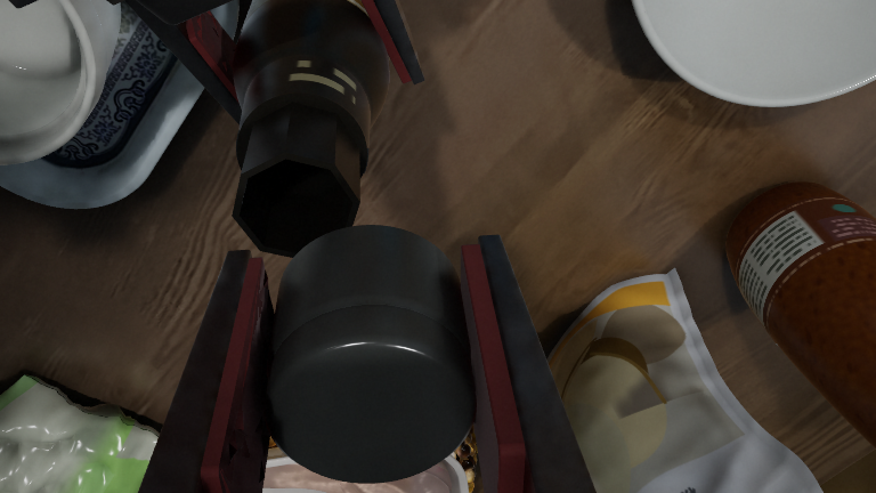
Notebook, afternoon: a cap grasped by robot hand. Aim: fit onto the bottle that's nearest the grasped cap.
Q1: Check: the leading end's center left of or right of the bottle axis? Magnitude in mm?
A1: right, 14.5 mm
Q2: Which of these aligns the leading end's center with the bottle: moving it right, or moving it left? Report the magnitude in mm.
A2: left, 14.5 mm
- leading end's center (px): (370, 301)
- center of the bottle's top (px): (296, 209)
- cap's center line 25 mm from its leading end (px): (371, 411)
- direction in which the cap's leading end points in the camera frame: [-0.08, -0.57, 0.82]
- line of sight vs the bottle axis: 32.2°
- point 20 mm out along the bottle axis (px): (288, 268)
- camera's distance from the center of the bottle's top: 15.3 cm
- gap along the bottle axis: 30.2 mm
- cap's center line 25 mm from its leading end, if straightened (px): (373, 411)
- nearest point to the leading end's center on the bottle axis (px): (284, 304)
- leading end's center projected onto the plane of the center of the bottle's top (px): (368, 208)
